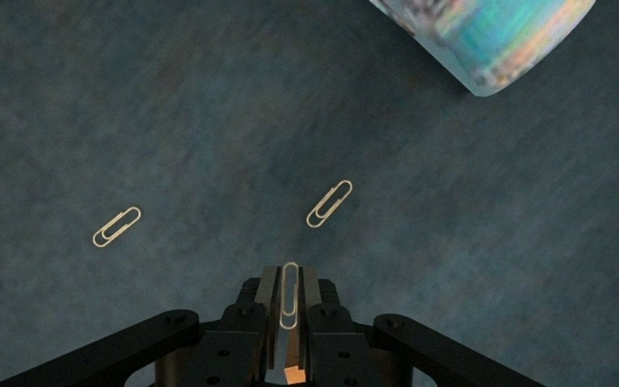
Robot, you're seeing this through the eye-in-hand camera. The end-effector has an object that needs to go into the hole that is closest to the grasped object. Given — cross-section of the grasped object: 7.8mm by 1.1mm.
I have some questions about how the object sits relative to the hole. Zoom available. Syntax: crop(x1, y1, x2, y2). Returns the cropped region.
crop(200, 217, 370, 387)
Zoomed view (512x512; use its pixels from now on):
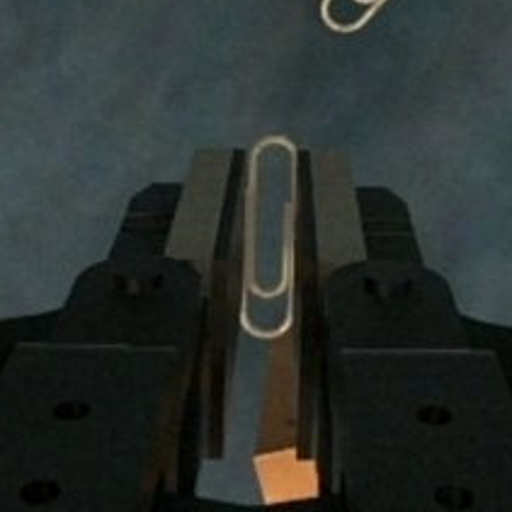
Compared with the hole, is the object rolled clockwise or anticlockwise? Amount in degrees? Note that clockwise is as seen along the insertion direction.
3° anticlockwise
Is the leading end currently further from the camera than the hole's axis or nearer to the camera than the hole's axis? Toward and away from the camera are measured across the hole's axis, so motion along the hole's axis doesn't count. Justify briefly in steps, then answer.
Leading end at (266, 337), hole at (310, 418)
Gap along the axis ≈ 16.1 mm
Pushed straight in, it lands at (295, 443)
Its miss has a component of 18.5 px nearer to the camera
Scale that way ≈ 4.0 px/mm
Offset = 18.5 / 4.0 = 4.6 mm
Final answer: nearer
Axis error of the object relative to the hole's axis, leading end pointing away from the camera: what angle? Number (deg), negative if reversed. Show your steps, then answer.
If it were straight, the object would be seen about 63° from end-on
It's seen about 61° from end-on
Its tail end leans 63 - 61 = 2° nearer to the camera, so its leading end points further from the camera
Final answer: 2
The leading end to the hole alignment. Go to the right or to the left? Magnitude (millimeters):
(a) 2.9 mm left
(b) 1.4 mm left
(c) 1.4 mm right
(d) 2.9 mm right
d
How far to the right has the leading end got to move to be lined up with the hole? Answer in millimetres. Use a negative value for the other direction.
2.9
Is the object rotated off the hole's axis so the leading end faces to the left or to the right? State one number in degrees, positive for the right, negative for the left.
-16
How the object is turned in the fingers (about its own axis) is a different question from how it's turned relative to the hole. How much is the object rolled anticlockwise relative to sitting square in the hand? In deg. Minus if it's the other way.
0
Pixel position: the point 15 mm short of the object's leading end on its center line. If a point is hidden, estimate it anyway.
(269, 233)
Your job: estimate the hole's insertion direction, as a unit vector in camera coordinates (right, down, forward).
[0.24, 0.96, 0.16]
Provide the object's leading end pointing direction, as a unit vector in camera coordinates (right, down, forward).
[-0.04, 0.98, 0.17]
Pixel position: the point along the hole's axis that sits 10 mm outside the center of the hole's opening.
(293, 355)
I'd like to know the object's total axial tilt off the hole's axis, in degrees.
16
